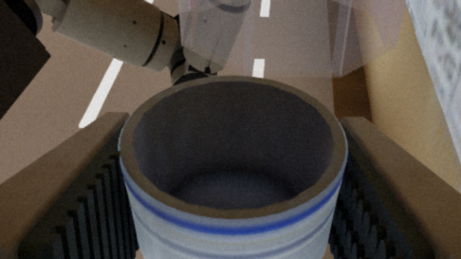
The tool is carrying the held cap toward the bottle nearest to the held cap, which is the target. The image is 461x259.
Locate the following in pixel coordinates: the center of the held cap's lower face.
[233, 137]
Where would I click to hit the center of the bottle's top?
[287, 28]
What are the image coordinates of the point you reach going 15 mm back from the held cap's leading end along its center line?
[233, 210]
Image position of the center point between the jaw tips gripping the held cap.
[234, 172]
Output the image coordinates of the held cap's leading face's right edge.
[348, 141]
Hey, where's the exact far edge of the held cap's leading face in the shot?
[238, 74]
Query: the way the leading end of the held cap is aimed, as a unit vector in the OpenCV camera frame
[0.01, -0.62, -0.79]
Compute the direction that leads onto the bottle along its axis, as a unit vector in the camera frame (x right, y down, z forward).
[0.01, -0.69, -0.73]
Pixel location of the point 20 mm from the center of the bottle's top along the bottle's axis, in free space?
[279, 158]
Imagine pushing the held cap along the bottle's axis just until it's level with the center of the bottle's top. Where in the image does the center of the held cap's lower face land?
[232, 34]
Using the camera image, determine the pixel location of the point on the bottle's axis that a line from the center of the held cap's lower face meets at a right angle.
[281, 131]
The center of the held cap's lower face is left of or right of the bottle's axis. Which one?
Left
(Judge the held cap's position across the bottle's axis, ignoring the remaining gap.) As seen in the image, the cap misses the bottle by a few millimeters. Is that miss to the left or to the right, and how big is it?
To the left, 7.1 mm
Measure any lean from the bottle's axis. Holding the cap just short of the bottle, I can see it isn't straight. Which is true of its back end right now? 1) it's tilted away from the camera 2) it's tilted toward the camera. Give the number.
1
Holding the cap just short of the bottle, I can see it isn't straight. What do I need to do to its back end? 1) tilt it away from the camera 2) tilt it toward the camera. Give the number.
2
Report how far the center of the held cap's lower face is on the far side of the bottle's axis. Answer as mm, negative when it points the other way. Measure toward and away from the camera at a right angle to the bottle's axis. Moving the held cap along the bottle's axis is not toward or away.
-2.2
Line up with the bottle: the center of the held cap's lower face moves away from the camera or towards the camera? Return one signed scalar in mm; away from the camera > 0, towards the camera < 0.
2.2
